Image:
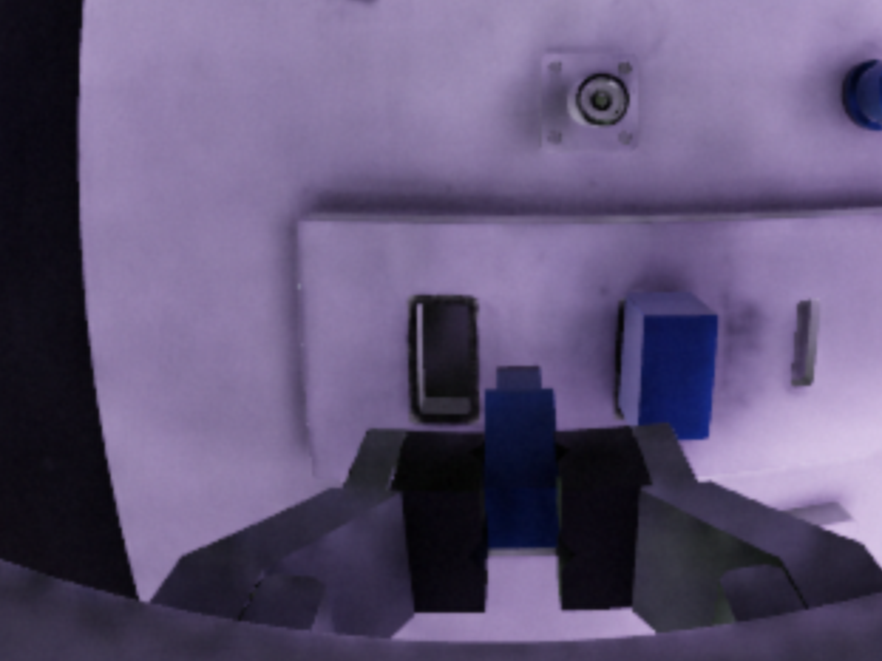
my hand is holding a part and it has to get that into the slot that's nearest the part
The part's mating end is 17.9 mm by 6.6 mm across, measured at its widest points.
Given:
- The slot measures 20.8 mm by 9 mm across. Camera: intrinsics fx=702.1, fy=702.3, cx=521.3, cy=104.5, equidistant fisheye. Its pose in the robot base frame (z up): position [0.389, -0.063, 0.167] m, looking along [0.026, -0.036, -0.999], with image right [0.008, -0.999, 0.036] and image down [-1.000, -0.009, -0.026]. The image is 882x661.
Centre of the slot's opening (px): x=443, y=361
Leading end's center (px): x=520, y=418
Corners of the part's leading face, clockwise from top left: x=496, y=366, x=540, y=364, x=543, y=465, x=502, y=466
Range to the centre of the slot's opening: 12.3 cm
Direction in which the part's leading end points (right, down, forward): [-0.02, -0.07, 1.00]
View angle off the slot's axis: 20 degrees
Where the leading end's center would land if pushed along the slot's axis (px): x=517, y=379

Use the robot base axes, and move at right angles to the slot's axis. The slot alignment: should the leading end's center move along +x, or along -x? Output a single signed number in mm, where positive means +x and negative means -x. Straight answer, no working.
3.3

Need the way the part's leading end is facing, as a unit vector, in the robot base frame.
[0.09, -0.02, -1.00]

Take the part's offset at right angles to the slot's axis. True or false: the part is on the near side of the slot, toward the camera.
False

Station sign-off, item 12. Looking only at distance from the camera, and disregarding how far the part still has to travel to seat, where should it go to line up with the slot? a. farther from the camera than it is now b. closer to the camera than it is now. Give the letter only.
b

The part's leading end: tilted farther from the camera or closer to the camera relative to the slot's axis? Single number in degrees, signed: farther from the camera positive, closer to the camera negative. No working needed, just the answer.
-5

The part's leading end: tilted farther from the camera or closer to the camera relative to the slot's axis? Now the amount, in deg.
5 degrees closer

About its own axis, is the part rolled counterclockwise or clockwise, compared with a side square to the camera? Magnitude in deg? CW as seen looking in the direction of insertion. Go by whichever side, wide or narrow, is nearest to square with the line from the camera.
0 degrees

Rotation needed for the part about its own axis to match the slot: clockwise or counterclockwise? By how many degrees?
3 degrees clockwise

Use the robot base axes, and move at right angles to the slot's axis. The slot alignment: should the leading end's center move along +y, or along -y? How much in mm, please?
12.8 mm +y
